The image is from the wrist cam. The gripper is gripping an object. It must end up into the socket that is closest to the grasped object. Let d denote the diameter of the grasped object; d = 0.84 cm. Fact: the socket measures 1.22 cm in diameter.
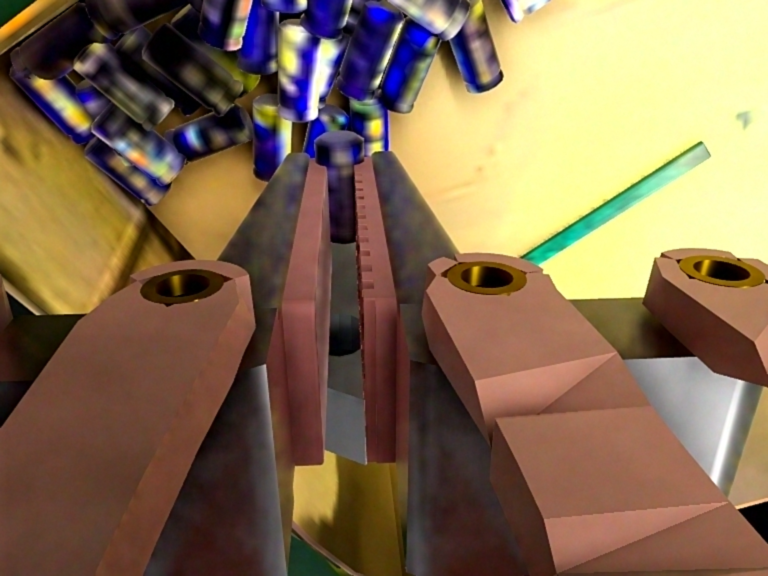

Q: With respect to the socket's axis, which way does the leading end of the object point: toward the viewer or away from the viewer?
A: toward

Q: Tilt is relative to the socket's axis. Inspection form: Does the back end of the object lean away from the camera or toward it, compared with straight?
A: The back end leans 9.9° away from the camera.

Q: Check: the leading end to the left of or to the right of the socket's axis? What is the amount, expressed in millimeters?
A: right, 2 mm

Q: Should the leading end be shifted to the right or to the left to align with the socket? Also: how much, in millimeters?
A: left, 2 mm

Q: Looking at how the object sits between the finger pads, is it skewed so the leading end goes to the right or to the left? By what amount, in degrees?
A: right, 1.0 deg

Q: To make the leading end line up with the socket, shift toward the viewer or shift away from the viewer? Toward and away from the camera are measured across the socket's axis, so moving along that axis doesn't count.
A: toward

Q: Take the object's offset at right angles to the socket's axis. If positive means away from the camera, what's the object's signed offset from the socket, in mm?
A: +2 mm
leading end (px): [344, 235]
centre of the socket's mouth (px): [338, 334]
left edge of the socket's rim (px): [308, 335]
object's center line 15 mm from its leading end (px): [339, 156]
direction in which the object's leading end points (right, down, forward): [0.01, 0.85, 0.53]
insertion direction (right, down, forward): [-0.01, 0.74, 0.67]

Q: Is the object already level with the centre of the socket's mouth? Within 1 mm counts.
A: no
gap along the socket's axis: 24 mm
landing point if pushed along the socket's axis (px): [347, 328]
